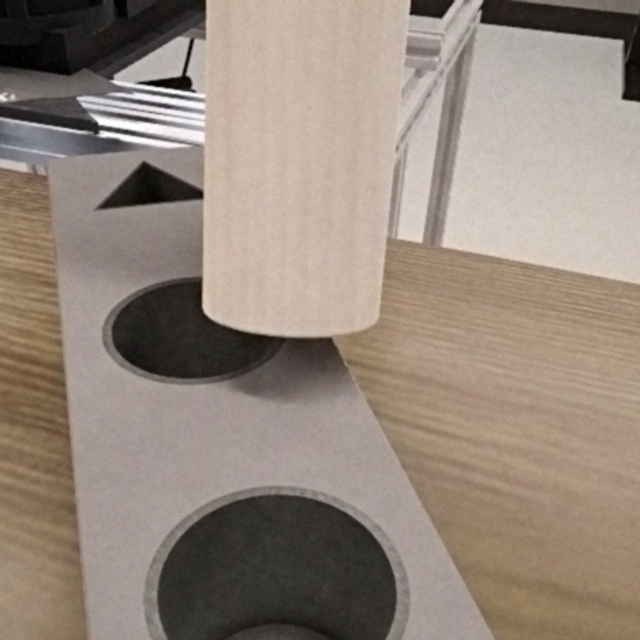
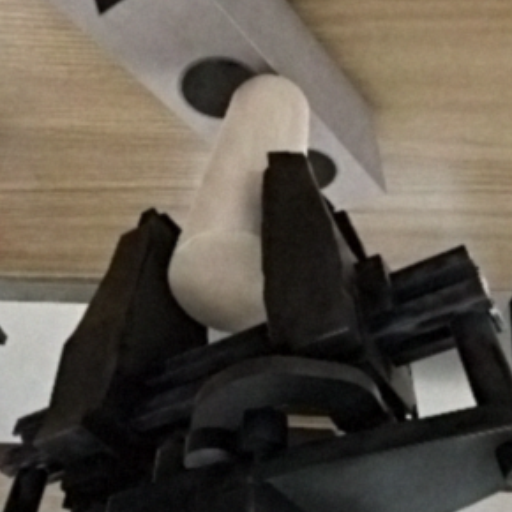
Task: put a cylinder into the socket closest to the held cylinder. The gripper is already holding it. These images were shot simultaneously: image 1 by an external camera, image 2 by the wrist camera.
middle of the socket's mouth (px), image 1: [195, 325]
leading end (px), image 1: [290, 314]
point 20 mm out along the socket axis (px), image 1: [187, 228]
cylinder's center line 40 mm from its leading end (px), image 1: [304, 58]
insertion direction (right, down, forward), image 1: [-0.04, 0.76, 0.65]
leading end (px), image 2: [269, 110]
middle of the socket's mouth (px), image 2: [220, 90]
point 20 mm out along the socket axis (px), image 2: [215, 127]
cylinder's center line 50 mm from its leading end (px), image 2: [253, 183]
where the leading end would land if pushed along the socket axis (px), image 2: [270, 95]
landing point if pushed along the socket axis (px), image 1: [290, 354]

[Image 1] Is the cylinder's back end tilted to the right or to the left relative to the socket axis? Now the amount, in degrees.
right, 4°

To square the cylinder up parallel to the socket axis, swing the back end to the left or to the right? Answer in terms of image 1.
left

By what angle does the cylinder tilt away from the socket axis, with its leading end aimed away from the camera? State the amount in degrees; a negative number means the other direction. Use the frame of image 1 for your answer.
-19

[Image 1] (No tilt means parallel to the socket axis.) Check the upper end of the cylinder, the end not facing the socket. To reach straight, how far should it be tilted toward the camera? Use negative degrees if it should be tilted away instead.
19°

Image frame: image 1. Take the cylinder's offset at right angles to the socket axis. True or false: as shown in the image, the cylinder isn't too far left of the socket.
True

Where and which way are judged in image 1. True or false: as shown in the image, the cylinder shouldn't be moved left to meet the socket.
False

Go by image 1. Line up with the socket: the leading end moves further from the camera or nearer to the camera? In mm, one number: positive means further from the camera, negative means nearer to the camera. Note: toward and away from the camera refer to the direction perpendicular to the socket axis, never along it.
9.5

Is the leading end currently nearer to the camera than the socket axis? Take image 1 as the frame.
yes
